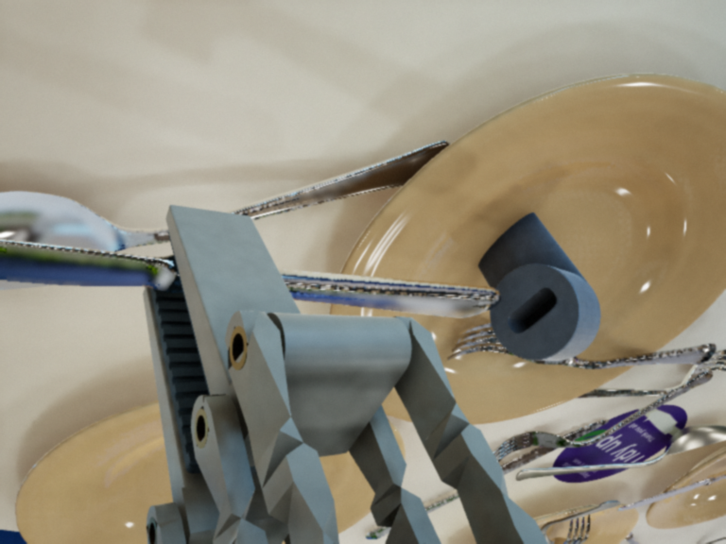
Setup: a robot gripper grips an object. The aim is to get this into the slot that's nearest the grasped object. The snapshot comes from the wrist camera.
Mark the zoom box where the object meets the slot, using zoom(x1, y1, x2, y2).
zoom(310, 200, 620, 510)
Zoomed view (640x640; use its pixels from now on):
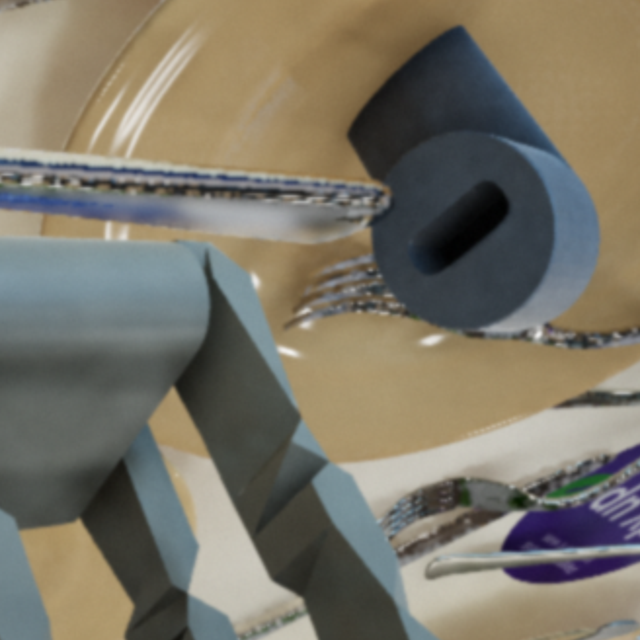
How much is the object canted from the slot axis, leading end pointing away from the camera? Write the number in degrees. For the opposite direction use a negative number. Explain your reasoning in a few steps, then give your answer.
Leading end at (372, 216)
50 mm back along its center line: (136, 191)
If it were straight, that would be at (187, 188)
The difference has a component of 55.3 px further from the camera
At about 5.25 px/mm, that's 55.3 / 5.25 = 10.5 mm
Its rear end leans asin(10.5 / 50) = 12° that way, so its leading end points nearer to the camera
=> -12
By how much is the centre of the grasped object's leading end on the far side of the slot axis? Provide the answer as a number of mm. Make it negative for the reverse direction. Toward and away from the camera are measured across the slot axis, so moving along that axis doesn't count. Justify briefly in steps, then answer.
Leading end at (372, 216), slot at (457, 229)
Gap along the axis ≈ 28.1 mm
Pushed straight in, it lands at (449, 227)
Its miss has a component of 8.2 px further from the camera
Scale that way ≈ 4.95 px/mm
Offset = 8.2 / 4.95 = 1.7 mm
=> 1.7
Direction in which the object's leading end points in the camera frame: [0.82, 0.11, 0.56]
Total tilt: 12°
